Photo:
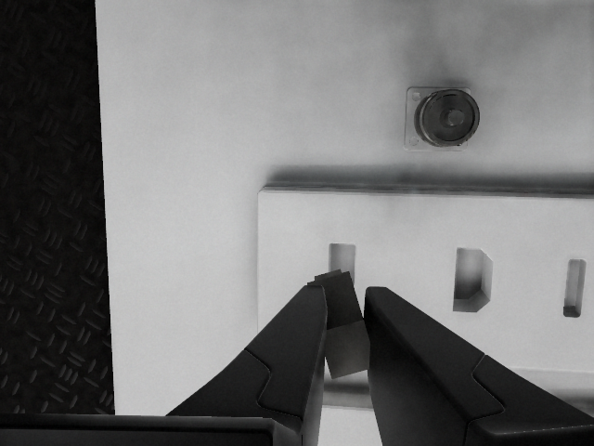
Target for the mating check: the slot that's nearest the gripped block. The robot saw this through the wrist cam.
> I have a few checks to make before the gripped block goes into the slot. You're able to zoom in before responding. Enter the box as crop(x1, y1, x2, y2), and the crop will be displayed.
crop(250, 230, 420, 400)
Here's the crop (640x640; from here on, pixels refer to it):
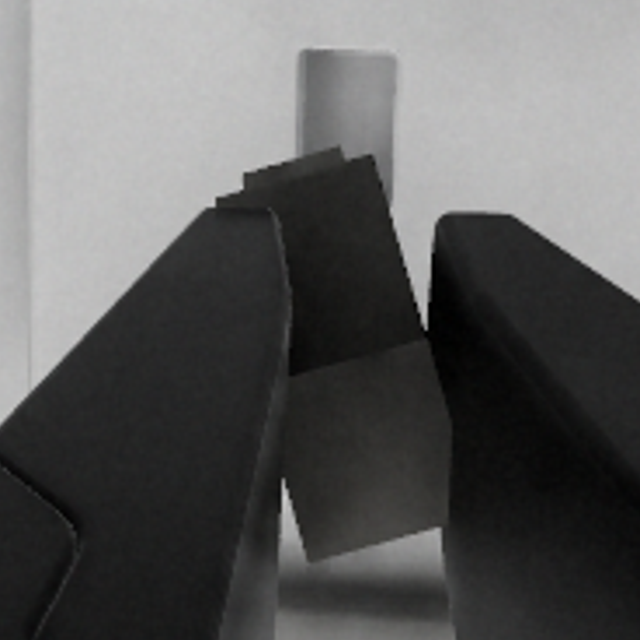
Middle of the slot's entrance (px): [344, 173]
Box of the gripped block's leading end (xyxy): [241, 145, 418, 446]
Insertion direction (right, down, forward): [0.11, -0.17, 0.98]
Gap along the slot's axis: 28.5 mm
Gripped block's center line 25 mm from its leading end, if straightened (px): [311, 459]
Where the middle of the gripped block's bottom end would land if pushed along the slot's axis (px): [345, 175]

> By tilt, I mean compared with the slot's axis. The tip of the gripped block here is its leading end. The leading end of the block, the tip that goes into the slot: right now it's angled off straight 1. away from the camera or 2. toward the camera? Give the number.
1

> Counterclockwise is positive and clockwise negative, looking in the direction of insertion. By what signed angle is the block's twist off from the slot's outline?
+17°

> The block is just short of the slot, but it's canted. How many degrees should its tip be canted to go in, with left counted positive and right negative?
-6°

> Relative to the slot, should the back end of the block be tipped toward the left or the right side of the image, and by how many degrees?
Toward the left side, 6 degrees

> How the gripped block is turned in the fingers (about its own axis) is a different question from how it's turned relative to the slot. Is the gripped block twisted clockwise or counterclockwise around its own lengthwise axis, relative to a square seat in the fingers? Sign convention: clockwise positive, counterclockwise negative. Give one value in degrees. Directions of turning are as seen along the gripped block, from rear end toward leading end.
-17
